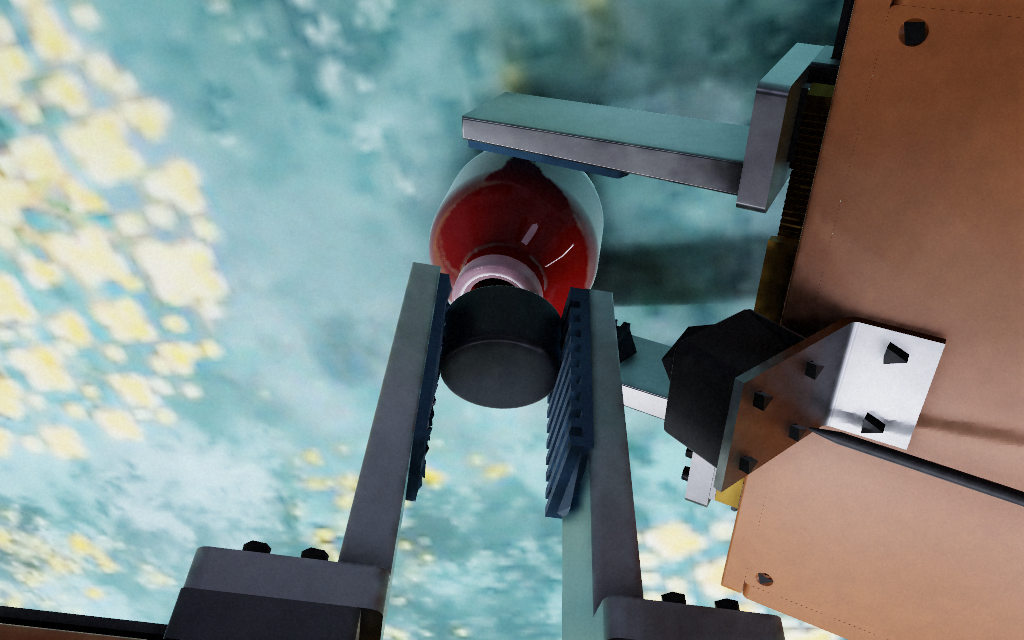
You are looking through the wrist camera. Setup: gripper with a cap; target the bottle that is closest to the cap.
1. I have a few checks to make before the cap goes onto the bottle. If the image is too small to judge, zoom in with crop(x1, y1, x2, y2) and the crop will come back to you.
crop(390, 210, 610, 430)
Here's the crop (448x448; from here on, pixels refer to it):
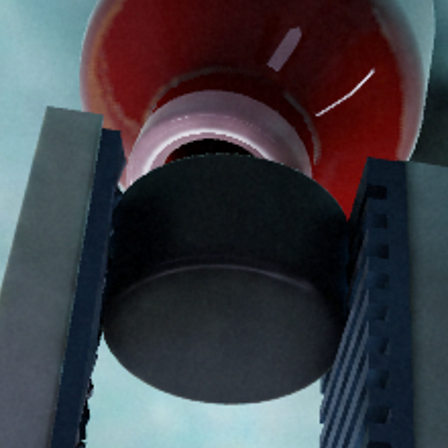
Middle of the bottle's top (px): (215, 195)
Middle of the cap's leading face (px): (230, 235)
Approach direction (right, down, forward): [0.16, -0.53, 0.83]
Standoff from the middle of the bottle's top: 15.4 mm
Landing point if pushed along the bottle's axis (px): (252, 163)
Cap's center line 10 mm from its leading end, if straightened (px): (213, 288)
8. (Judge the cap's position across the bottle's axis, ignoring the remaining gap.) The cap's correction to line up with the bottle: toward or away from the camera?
Away
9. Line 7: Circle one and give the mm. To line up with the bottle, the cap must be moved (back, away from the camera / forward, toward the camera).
Back, away from the camera, 5.8 mm
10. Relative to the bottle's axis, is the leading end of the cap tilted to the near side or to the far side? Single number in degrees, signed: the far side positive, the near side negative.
-13.7
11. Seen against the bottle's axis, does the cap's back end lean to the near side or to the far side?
Far side
